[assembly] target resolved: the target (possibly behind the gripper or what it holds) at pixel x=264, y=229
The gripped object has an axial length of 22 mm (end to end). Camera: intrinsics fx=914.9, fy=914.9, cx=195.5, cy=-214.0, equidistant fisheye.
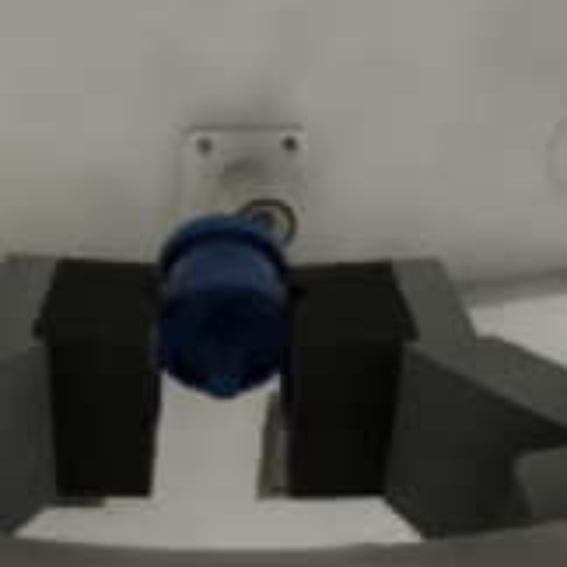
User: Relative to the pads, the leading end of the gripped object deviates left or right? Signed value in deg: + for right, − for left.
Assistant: 0
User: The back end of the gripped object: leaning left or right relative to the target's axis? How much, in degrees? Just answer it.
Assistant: 8° left
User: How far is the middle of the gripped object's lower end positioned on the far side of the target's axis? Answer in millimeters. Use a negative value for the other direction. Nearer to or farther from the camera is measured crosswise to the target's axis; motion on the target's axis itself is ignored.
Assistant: -6.2
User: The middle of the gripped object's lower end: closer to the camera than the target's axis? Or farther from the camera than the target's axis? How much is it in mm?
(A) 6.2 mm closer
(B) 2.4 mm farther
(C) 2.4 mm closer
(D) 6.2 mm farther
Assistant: A
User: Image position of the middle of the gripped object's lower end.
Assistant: (223, 269)
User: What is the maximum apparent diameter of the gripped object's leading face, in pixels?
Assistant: 134
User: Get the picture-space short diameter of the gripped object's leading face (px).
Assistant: 111
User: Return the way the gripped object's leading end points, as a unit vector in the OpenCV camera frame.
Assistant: [0.03, 0.02, 1.00]
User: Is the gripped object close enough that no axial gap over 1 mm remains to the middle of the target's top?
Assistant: No
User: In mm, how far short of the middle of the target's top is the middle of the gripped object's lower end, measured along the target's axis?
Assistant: 17.2 mm
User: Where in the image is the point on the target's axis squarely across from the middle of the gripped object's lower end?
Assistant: (293, 293)
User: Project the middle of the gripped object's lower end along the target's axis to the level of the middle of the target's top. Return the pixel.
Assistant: (203, 206)
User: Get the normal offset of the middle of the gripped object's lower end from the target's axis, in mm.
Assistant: 8.8
